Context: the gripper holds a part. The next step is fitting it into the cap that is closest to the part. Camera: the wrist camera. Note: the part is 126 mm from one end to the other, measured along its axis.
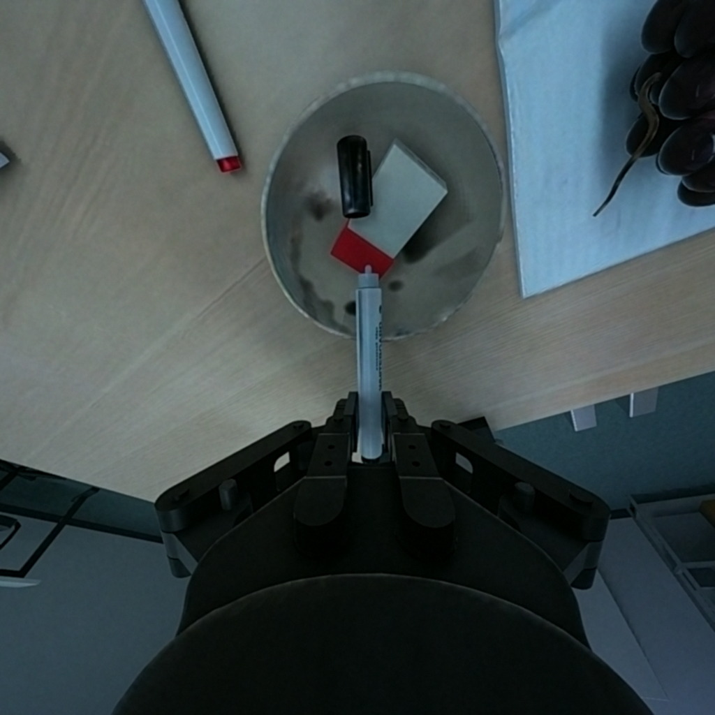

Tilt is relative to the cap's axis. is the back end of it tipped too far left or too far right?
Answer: left
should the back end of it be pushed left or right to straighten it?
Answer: right
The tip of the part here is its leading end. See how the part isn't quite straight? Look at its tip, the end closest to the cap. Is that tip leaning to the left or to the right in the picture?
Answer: Right
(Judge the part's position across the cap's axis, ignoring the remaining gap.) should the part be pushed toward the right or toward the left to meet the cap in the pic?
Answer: toward the left
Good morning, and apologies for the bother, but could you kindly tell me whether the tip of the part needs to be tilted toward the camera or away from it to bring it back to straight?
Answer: Toward
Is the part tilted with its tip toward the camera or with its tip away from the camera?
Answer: It's tilted 7° with its tip away from the camera.
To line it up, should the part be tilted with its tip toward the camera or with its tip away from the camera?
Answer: Tilt it 7° with its tip toward the camera.
